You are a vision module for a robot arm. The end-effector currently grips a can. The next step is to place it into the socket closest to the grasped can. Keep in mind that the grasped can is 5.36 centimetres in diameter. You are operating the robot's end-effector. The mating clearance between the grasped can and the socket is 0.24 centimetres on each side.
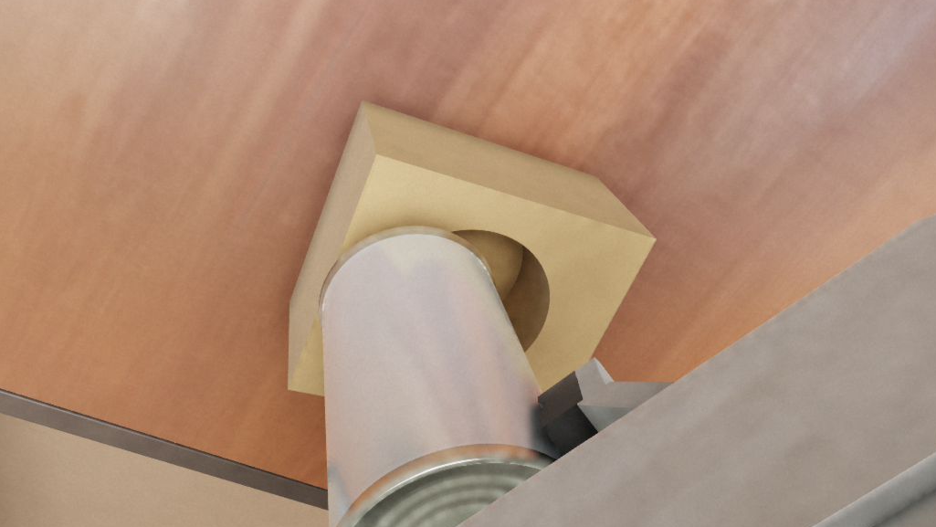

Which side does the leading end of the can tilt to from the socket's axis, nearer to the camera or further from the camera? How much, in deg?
0 degrees
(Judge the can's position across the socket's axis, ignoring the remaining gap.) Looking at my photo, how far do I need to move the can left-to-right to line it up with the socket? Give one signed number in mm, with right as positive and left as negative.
+15 mm
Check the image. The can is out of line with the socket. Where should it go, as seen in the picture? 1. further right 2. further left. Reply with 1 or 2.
1
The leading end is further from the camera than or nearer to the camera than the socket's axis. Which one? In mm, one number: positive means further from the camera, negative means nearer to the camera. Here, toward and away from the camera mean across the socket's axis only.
-13
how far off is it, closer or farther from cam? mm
closer, 13 mm
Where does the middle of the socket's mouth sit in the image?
[461, 311]
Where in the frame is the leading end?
[408, 303]
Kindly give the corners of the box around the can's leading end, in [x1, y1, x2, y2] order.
[318, 224, 494, 374]
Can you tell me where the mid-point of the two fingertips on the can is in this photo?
[461, 485]
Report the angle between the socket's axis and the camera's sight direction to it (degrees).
36
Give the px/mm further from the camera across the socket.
2.6
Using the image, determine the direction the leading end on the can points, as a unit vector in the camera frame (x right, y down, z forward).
[-0.17, -0.43, 0.89]
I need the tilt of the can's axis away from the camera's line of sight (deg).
35
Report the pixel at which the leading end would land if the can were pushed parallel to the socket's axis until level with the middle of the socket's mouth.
[405, 292]
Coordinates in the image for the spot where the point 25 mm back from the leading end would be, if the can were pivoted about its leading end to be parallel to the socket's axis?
[421, 354]
